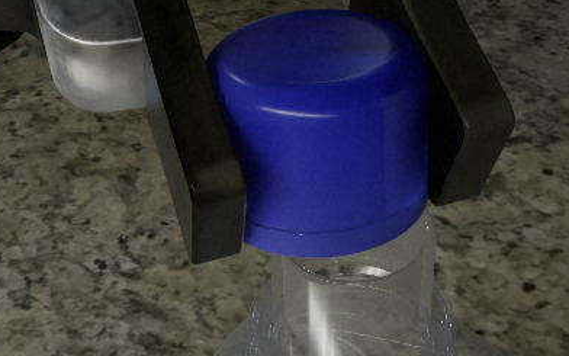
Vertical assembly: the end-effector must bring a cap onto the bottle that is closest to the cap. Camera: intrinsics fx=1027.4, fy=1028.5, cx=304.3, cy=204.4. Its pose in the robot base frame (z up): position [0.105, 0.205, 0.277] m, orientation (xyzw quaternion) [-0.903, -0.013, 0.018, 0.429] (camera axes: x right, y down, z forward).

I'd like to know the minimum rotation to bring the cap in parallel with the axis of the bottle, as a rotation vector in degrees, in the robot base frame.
[5, 2, 0]
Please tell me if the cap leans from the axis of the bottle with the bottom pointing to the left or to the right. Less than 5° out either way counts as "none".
none
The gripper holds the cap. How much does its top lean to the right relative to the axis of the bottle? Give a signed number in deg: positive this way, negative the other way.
-2
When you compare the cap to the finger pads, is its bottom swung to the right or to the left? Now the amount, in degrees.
Left, 1°
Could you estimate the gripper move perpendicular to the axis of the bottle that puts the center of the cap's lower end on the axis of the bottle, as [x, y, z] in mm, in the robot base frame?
[4.6, 1.5, 0.0]
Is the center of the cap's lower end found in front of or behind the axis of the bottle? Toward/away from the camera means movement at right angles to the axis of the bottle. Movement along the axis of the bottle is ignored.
In front
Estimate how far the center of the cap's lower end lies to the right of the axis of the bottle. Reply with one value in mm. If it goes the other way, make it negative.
-4.6
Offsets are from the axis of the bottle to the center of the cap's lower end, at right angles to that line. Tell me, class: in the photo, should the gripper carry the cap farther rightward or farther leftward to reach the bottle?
It should carry it farther rightward.
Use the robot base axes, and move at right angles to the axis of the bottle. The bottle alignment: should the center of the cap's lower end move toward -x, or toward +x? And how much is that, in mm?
+x, 4.6 mm
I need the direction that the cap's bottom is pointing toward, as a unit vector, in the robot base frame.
[0.04, -0.08, -1.00]
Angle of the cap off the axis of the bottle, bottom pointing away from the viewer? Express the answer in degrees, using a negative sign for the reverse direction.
-5
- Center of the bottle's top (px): (352, 230)
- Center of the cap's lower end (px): (321, 194)
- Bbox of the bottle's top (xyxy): [269, 180, 435, 288]
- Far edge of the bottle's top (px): (351, 179)
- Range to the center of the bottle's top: 15.5 cm
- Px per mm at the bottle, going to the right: 6.7
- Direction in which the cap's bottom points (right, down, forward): [0.06, 0.82, 0.56]
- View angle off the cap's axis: 56°
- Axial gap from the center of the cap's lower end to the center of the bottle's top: 8.1 mm
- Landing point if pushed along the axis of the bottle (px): (321, 237)
